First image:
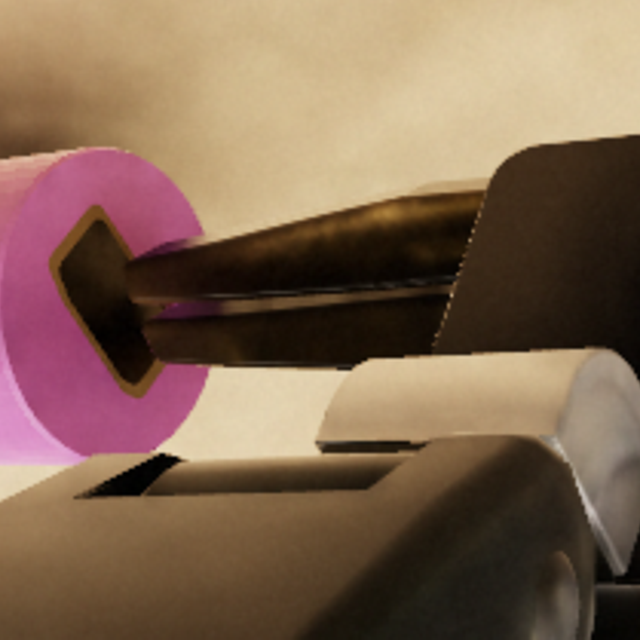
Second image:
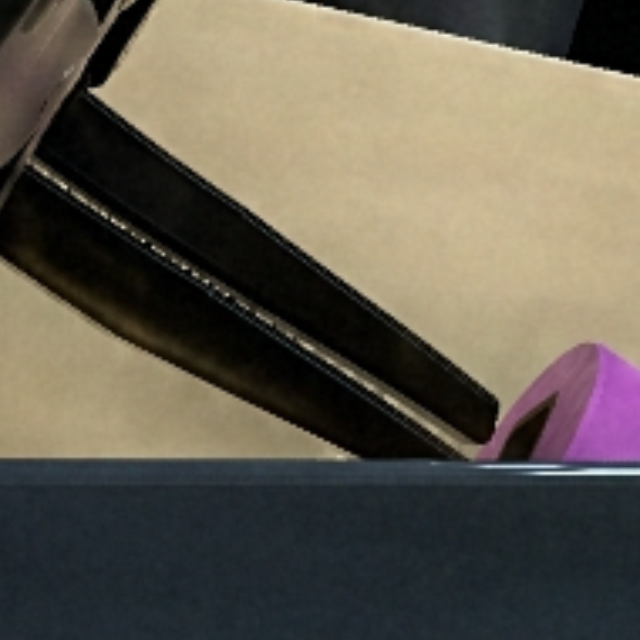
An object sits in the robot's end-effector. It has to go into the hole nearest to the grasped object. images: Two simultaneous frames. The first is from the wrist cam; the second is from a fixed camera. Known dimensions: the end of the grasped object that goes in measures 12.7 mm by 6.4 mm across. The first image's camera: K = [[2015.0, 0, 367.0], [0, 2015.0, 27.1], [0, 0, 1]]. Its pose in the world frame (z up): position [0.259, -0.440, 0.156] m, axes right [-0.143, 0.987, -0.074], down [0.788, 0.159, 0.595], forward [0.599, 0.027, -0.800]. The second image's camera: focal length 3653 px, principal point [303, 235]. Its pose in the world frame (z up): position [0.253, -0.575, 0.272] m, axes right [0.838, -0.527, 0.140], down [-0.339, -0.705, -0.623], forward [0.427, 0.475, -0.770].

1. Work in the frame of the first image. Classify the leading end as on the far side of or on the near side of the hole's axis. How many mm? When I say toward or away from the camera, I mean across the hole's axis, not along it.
far side, 2.3 mm
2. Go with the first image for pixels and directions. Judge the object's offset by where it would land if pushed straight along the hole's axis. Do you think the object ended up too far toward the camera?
No
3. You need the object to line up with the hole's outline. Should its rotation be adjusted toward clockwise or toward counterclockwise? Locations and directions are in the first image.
It should be adjusted toward counterclockwise.
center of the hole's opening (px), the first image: [115, 303]
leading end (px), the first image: [150, 300]
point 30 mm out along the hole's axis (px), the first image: [381, 284]
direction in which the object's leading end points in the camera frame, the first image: [-0.79, 0.12, 0.60]
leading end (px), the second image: [477, 463]
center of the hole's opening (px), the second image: [501, 483]
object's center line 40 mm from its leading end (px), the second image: [84, 199]
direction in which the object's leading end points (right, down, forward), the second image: [0.82, 0.55, 0.16]
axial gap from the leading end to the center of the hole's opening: 2.1 mm
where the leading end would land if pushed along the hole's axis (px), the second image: [498, 476]
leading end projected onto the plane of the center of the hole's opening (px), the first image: [133, 301]
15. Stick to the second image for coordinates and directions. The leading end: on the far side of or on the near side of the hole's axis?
far side
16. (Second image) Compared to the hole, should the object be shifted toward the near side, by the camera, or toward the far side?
Toward the near side, 2.3 mm.
